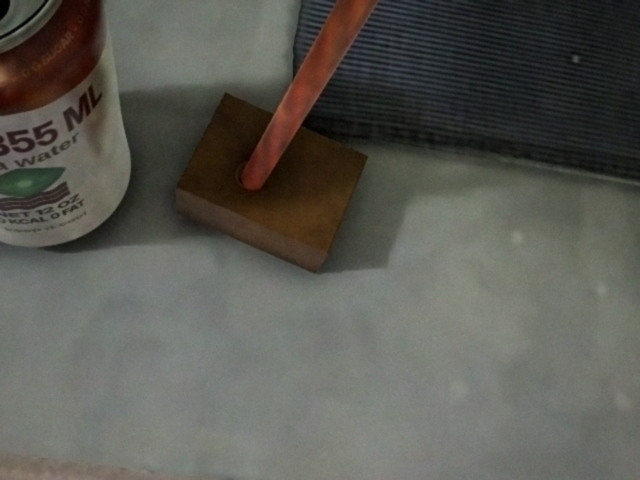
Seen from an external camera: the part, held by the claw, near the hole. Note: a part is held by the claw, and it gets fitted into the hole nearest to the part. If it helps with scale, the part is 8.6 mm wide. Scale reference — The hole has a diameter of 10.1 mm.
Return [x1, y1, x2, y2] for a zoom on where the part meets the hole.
[200, 120, 300, 220]
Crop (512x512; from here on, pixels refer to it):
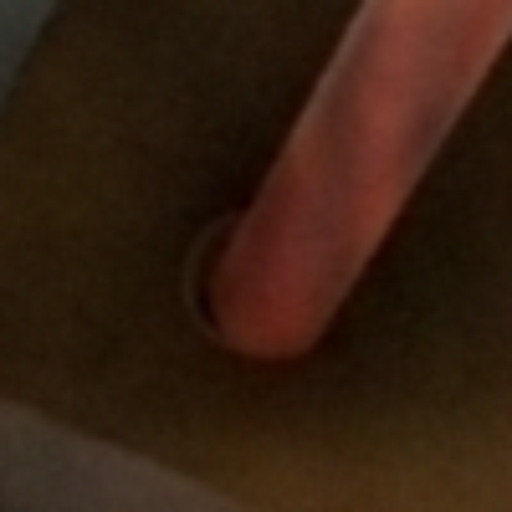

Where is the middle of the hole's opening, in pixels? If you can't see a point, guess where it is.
(261, 282)

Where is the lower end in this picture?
(266, 306)

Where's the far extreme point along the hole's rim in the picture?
(275, 220)

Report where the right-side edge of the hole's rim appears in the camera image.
(330, 299)

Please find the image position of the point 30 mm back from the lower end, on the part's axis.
(388, 99)

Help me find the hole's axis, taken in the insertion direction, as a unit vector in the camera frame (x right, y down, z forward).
[-0.18, 0.30, 0.93]

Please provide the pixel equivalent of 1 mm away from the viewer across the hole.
12.8

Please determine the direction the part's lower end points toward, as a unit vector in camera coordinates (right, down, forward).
[-0.35, 0.36, 0.86]

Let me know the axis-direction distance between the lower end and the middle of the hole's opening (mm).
2 mm

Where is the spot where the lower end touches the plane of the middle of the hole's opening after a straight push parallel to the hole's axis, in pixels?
(264, 316)

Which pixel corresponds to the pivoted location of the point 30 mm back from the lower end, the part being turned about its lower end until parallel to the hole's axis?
(308, 123)

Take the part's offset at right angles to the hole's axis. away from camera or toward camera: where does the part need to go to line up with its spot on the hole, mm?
away from camera, 2 mm

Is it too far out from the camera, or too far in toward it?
Too far in toward the camera, 2 mm.

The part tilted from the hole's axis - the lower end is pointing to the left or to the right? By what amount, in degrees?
left, 9°

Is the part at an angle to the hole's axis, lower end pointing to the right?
no

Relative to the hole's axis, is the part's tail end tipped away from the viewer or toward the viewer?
away
